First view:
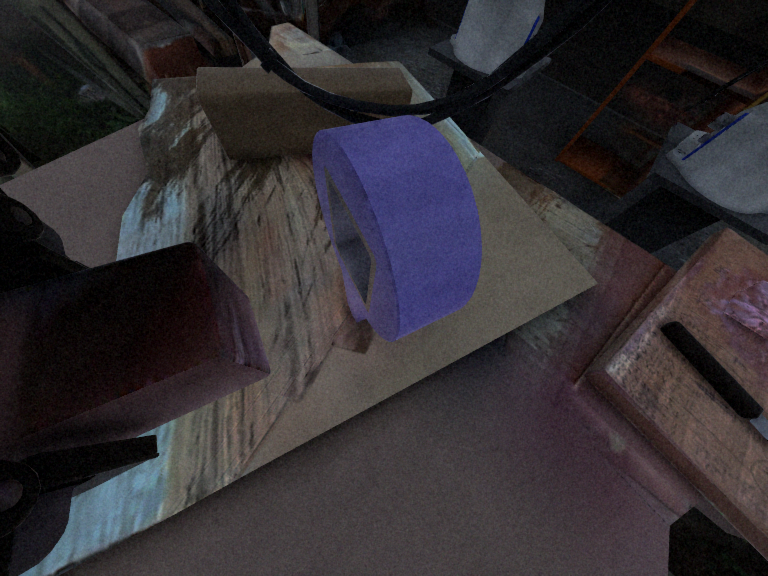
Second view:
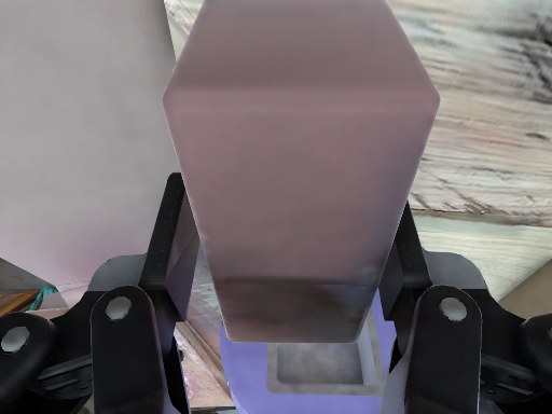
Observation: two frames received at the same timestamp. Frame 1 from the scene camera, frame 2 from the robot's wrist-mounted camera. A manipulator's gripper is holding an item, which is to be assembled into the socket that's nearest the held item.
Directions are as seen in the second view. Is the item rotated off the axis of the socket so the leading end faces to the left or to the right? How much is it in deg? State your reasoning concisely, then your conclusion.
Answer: Leading end at (291, 282)
50 mm back along its center line: (295, 191)
If it were straight, that would be at (295, 190)
The difference has a component of 0.1 px to the right
At about 3.42 px/mm, that's 0.1 / 3.42 = 0.0 mm
Its rear end leans asin(0.0 / 50) = 0° that way
Answer: 0 degrees

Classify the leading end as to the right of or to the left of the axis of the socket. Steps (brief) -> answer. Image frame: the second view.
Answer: Leading end at (291, 282), socket at (322, 330)
Gap along the axis ≈ 55.8 mm
Pushed straight in, it lands at (288, 341)
Its miss has a component of 32.2 px to the left
Scale that way ≈ 1.97 px/mm
Offset = 32.2 / 1.97 = 16.3 mm
Answer: Left

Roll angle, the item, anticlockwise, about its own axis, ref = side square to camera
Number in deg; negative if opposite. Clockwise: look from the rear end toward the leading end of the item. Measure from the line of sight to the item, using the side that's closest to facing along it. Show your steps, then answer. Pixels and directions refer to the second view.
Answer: Across its leading end, its midline runs from (234, 282) to (348, 282)
Square to the camera, that would run from (234, 279) to (348, 285)
So it's rolled about 3° anticlockwise
Answer: 3

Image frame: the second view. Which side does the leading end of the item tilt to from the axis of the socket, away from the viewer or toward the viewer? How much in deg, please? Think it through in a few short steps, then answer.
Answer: If it were straight, the item would be seen about 32° from end-on
It's seen about 31° from end-on
Its rear end leans 32 - 31 = 1° toward the viewer, so its leading end points away from the viewer
Answer: 1 degree away

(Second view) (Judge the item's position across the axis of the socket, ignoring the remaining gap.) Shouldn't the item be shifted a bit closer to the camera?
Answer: No
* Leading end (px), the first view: (240, 316)
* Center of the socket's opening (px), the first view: (349, 249)
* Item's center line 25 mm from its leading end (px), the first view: (170, 342)
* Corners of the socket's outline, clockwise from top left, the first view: (327, 177), (371, 258), (365, 305), (335, 244)
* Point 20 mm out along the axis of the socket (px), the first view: (312, 262)
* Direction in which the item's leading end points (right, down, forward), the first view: [0.89, -0.36, 0.29]
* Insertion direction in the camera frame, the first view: [0.89, -0.36, 0.28]
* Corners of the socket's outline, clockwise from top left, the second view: (276, 285), (360, 286), (377, 384), (275, 383)
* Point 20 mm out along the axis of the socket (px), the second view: (325, 311)
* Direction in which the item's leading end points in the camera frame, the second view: [0.01, 0.68, 0.73]
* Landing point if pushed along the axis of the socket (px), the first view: (363, 270)
